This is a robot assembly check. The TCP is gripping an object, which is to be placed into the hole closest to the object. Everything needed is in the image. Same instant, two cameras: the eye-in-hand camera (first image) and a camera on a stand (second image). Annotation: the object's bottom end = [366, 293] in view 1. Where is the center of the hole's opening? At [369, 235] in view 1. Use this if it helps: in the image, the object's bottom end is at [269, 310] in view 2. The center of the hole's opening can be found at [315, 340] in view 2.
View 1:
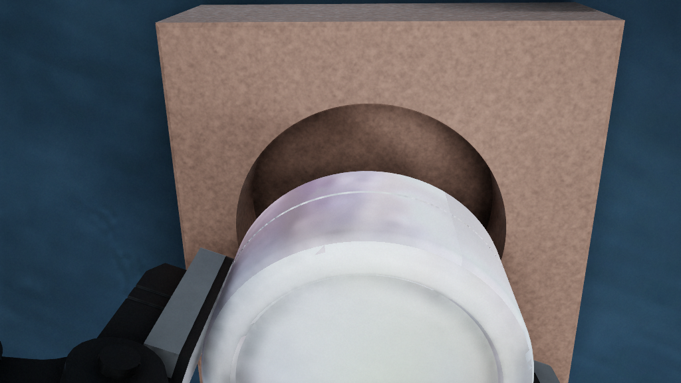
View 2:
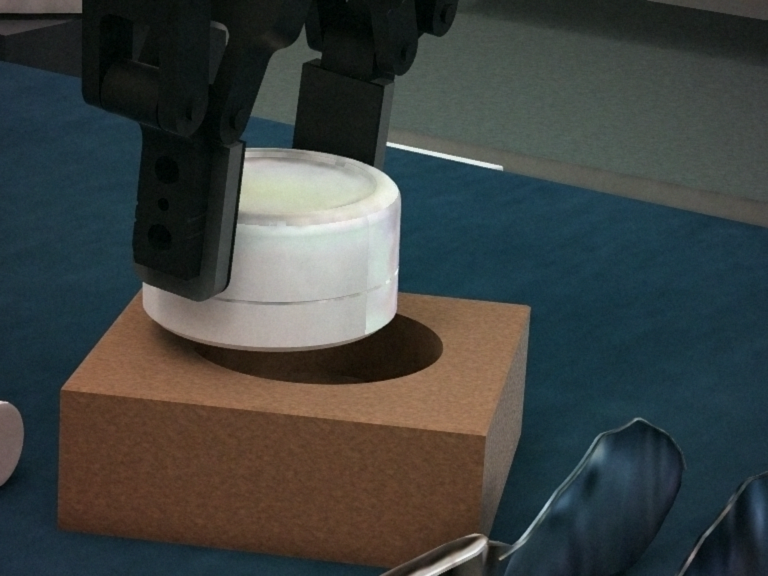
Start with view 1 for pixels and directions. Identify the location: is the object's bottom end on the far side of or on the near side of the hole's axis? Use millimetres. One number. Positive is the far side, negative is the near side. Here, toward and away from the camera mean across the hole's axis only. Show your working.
View 1: leading end at [366, 293], hole at [369, 235]
View 2: leading end at [269, 310], hole at [315, 340]
Let g be the gap along the axis, d the offset away from view 1's camera, and s the offset to the right in view 1
s ≈ 0.2 mm
In view 1 it looks 12.8 mm out along the axis: 0.45 g + 0.89 d = 12.8
In view 2 it looks 6.5 mm out along the axis: 0.94 g + 0.07 d - 0.32 s = 6.5
Solving: g = 6.1 mm, d = 11.3 mm
Answer: 11.3
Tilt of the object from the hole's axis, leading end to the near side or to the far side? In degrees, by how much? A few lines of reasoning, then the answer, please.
Leading end at [366, 293]
20 mm back along its center line: [365, 350]
If it were straight, that would be at [363, 348]
The difference has a component of 1.3 px to the far side
At about 4.3 px/mm, that's 1.3 / 4.3 = 0.3 mm
Its rear end leans asin(0.3 / 20) = 1° that way, so its leading end points to the near side
Answer: Near side, 1°
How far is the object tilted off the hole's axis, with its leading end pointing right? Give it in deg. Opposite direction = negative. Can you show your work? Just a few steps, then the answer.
Leading end at [366, 293]
20 mm back along its center line: [365, 350]
If it were straight, that would be at [363, 348]
The difference has a component of 2.6 px right
At about 5.22 px/mm, that's 2.6 / 5.22 = 0.5 mm
Its rear end leans asin(0.5 / 20) = 1° that way, so its leading end points left
Answer: -1
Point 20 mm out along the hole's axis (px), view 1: [366, 281]
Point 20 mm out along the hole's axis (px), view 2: [319, 259]
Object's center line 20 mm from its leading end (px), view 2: [271, 229]
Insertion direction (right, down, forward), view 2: [-0.06, 0.95, 0.31]
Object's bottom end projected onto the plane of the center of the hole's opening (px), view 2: [268, 334]
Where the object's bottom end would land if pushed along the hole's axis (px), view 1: [367, 278]
